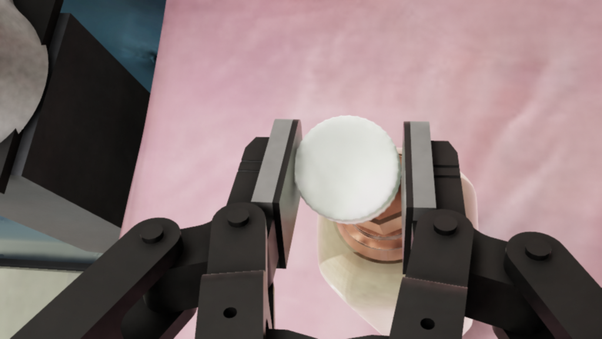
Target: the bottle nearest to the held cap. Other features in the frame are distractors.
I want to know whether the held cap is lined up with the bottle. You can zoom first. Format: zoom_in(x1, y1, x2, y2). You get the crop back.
zoom_in(220, 90, 430, 300)
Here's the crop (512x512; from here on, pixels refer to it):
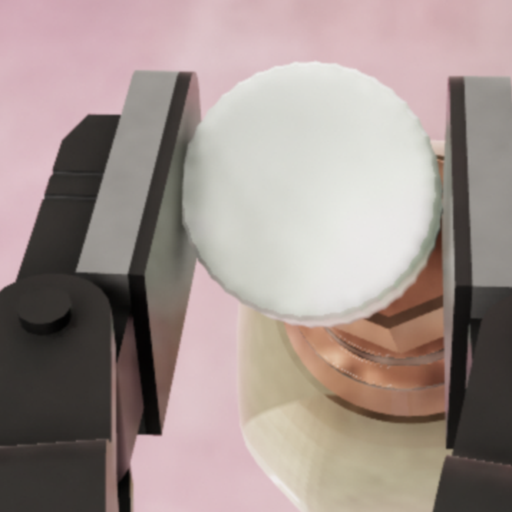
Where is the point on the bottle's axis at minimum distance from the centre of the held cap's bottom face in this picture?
(378, 205)
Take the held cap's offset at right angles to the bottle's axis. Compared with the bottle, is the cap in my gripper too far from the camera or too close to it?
It's too far from the camera.
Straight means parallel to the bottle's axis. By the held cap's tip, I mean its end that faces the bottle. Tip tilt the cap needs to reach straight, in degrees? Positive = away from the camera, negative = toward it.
-14.1°
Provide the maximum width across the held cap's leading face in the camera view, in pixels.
247 px
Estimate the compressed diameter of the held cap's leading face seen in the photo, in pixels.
243 px
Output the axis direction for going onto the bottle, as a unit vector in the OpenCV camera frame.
[0.23, 0.33, 0.92]
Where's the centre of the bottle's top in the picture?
(389, 234)
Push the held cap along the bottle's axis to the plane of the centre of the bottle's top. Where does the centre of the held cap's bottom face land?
(332, 233)
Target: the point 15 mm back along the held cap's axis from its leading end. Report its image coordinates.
(308, 190)
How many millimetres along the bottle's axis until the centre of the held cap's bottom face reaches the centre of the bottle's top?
11 mm
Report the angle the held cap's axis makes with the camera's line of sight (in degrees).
7.3°
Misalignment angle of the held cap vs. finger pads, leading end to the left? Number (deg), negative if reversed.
-1.4
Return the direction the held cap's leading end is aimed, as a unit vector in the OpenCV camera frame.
[0.15, 0.11, 0.98]
